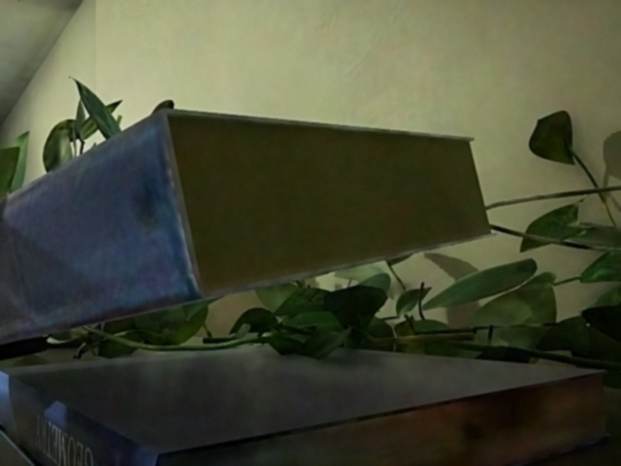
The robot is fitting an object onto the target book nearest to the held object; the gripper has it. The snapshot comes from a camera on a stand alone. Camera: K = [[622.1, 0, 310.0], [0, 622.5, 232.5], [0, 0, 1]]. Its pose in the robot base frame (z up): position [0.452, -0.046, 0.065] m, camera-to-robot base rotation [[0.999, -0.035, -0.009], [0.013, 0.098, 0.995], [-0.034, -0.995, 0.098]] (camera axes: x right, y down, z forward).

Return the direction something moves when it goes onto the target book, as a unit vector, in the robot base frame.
[0.00, 0.00, -1.00]

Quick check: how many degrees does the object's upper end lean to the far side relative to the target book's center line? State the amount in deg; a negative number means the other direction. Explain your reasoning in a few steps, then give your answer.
If it were straight, the object would be seen about 90° from end-on
It's seen about 90° from end-on
Its upper end leans 90 - 90 = 0°
So: 0

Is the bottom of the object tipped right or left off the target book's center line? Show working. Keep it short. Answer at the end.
Bottom at [202, 300]
50 mm back along its center line: [182, 203]
If it were straight, that would be at [200, 201]
The difference has a component of 18.4 px left
At about 2.0 px/mm, that's 18.4 / 2.0 = 9.2 mm
Its upper end leans asin(9.2 / 50) = 11° that way, so its bottom points right
So: Right

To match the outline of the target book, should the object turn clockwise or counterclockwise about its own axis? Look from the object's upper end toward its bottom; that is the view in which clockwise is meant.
Clockwise

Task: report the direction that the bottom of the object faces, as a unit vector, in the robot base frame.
[0.18, 0.03, -0.98]

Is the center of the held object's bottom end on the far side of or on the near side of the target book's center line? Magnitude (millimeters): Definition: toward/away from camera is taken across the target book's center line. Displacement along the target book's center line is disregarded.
Can't tell exactly from this view: probably between 9.0 mm to the near side and 8.0 mm to the far side. A closer look or another angle would help.

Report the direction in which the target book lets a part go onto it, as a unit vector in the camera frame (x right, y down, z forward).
[0.03, 0.99, -0.10]

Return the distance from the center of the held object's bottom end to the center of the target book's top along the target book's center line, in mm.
35.6

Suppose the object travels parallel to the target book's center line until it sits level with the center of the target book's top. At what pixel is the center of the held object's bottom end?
[203, 372]

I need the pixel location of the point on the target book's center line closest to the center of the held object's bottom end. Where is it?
[257, 298]
